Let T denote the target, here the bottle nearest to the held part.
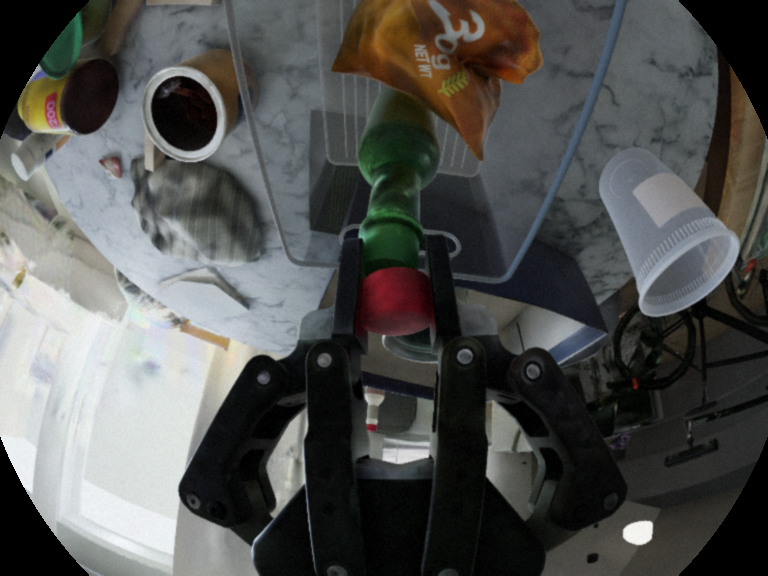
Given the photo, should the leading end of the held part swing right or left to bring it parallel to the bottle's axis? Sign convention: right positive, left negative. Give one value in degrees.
6

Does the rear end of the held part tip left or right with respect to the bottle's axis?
right

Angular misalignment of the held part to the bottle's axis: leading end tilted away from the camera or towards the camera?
towards

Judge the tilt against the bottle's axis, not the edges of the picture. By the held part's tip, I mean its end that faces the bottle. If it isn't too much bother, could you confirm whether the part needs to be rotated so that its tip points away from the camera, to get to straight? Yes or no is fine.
Yes

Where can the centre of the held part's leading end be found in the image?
(396, 286)

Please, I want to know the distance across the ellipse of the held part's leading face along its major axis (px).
69 px

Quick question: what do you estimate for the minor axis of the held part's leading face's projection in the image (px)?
35 px

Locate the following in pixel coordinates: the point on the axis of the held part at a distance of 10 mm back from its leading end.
(397, 312)

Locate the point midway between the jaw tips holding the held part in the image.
(395, 250)

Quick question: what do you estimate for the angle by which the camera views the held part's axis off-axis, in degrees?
60 degrees

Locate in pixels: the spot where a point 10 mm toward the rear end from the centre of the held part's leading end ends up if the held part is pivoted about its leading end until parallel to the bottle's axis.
(394, 311)

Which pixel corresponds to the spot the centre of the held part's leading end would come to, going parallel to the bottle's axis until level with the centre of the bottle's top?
(396, 278)

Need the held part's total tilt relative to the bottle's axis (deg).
7 degrees

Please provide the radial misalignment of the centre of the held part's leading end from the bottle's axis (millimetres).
3.2 mm
